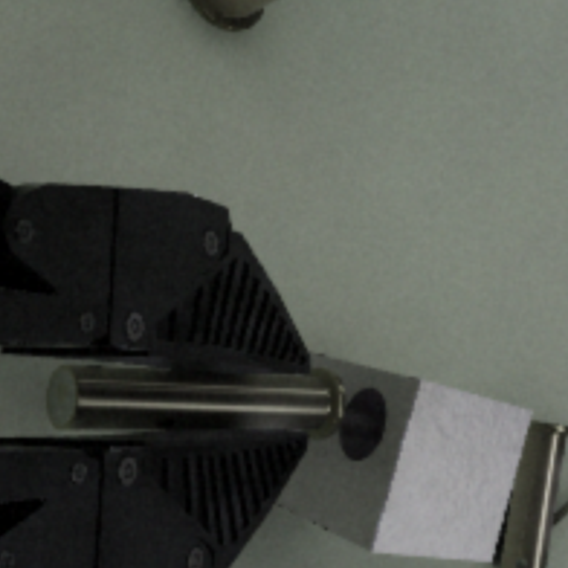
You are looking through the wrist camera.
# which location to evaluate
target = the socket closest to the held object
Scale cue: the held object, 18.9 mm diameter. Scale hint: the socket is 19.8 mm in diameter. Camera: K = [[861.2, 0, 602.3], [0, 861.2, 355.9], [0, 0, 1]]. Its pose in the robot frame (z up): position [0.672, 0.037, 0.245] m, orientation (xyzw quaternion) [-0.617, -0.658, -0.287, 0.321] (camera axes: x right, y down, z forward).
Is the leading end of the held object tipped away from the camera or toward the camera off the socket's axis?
Away

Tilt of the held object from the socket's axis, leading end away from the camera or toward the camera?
Away
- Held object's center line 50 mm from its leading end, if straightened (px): (126, 358)
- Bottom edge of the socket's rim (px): (353, 460)
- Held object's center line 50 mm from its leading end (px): (128, 398)
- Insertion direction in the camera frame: [0.61, 0.24, 0.75]

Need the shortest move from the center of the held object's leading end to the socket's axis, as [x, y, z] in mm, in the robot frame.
[3.4, -0.6, 3.8]

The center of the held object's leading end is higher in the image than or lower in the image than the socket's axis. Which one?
Higher

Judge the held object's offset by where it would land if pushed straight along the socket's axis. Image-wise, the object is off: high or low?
High

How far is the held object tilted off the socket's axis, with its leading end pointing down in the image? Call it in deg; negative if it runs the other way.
-10
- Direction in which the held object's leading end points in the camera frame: [0.56, 0.06, 0.82]
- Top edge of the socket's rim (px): (371, 387)

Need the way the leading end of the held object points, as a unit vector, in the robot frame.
[-0.01, 1.00, -0.08]

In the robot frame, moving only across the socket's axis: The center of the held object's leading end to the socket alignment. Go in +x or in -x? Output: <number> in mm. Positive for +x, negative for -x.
3.4
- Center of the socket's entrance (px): (362, 423)
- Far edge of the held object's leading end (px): (301, 399)
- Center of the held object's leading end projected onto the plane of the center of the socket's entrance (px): (356, 411)
